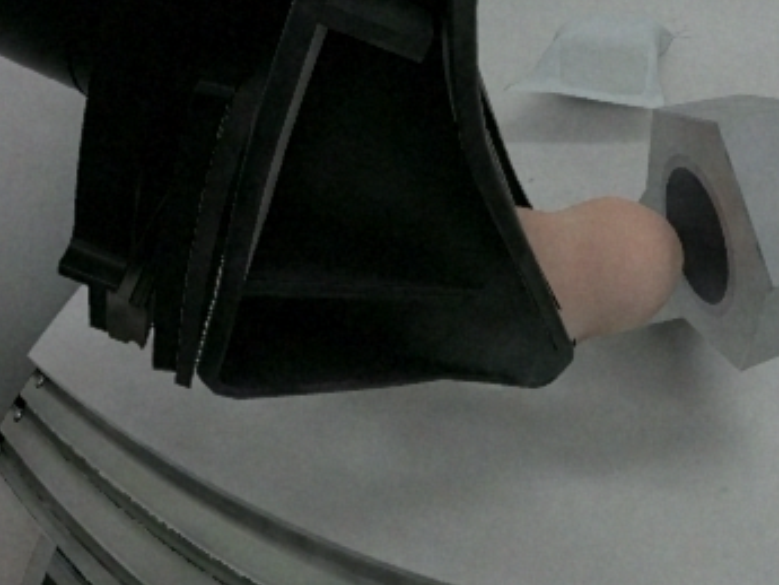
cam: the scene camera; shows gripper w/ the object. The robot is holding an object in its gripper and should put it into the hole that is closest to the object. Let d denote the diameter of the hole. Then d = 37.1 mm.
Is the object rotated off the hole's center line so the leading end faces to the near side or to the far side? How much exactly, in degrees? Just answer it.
0°

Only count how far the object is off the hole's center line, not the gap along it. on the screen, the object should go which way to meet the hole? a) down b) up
b

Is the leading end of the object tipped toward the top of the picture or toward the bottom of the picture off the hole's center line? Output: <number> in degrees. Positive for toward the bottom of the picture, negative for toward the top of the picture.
+1

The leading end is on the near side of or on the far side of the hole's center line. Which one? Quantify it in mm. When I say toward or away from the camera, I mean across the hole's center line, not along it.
1 mm to the far side
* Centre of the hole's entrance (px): [693, 236]
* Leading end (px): [680, 245]
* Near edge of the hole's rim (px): [722, 228]
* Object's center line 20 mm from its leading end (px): [607, 265]
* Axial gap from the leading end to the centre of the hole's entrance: 4 mm
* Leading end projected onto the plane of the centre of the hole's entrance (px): [693, 242]
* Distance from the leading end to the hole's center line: 2 mm
